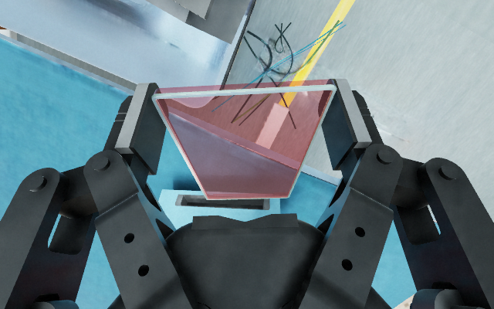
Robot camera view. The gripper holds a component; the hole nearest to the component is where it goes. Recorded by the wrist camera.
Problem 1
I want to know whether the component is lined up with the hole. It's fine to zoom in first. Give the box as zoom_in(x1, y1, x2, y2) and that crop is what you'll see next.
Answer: zoom_in(150, 20, 410, 280)
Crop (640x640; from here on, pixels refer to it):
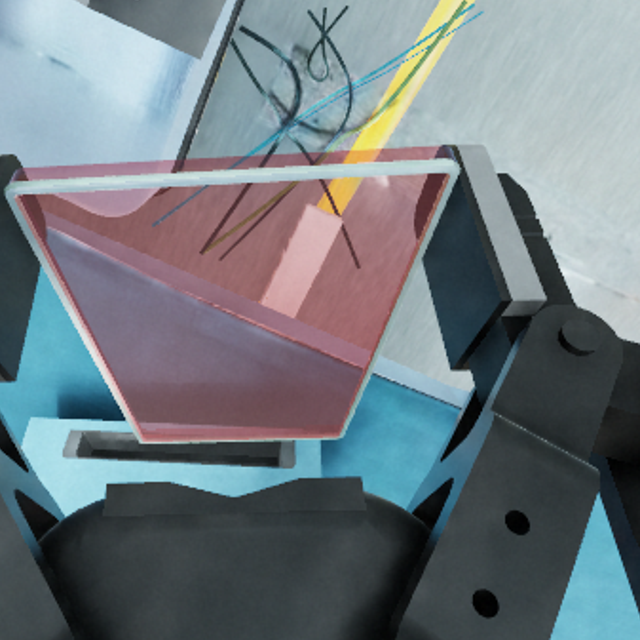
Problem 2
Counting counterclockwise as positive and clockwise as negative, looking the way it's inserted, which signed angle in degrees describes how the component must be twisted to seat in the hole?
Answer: -4°
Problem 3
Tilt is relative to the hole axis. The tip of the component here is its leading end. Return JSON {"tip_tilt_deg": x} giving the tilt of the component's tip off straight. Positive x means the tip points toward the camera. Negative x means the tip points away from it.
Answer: {"tip_tilt_deg": -3}
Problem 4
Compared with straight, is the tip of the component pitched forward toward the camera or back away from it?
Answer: The tip is pitched back away from the camera.
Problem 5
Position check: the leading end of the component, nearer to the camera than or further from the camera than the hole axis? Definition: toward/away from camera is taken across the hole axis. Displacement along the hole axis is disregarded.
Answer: Nearer
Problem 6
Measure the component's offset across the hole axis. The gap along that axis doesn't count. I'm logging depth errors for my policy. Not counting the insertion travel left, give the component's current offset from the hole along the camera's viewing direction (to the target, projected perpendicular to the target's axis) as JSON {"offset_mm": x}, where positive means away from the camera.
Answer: {"offset_mm": -4.4}
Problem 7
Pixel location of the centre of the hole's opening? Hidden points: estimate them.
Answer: (179, 448)
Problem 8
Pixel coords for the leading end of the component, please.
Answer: (241, 435)
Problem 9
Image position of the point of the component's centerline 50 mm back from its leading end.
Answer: (238, 369)
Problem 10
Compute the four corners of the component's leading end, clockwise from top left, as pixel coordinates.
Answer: (143, 430), (339, 424), (341, 440), (142, 445)
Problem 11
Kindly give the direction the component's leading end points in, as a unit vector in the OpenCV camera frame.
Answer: [0.02, 0.55, 0.84]
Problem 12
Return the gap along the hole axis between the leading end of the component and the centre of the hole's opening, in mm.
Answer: 13.9 mm
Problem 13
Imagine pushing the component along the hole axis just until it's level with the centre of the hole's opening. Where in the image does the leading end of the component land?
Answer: (241, 450)
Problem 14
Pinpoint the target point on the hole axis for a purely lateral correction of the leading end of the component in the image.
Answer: (175, 433)
